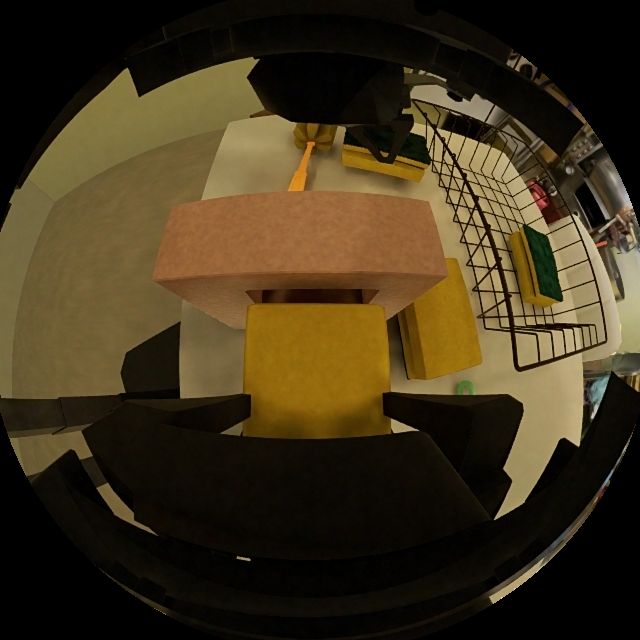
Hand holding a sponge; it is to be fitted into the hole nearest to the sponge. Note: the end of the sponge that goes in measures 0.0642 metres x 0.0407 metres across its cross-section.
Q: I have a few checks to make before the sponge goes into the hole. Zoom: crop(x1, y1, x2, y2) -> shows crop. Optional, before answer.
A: crop(180, 260, 420, 500)
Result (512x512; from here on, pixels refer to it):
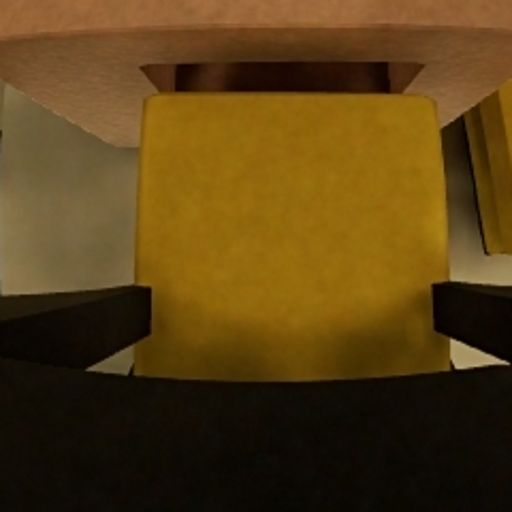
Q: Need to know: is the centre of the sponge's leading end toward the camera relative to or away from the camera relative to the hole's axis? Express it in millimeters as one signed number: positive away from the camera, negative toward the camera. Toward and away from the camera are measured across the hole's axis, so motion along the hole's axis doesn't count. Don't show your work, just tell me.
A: -1.7
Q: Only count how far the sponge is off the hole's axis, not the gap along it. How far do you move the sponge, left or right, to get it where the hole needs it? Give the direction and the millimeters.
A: 1.7 mm left
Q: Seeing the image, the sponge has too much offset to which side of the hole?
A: The right
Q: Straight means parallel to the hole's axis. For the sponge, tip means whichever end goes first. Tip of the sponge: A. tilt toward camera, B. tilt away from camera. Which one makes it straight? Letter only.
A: A
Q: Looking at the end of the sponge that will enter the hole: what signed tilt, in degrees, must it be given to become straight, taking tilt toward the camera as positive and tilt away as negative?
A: 4°
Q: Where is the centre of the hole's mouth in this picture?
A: [282, 89]
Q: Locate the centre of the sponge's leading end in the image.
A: [289, 117]
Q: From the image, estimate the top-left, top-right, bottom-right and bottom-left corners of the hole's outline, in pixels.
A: [136, 64], [428, 62], [389, 108], [174, 110]
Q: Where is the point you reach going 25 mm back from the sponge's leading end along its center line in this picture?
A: [290, 217]
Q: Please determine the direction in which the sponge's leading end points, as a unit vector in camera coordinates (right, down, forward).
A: [-0.01, -0.96, 0.29]
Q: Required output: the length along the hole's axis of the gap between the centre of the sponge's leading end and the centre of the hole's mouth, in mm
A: 7.8 mm
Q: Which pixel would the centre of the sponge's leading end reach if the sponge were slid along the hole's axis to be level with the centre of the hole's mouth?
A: [289, 87]
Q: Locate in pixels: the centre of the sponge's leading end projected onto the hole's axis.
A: [282, 118]
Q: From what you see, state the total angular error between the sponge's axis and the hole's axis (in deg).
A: 4°
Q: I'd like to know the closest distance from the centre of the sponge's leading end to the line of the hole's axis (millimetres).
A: 2.4 mm
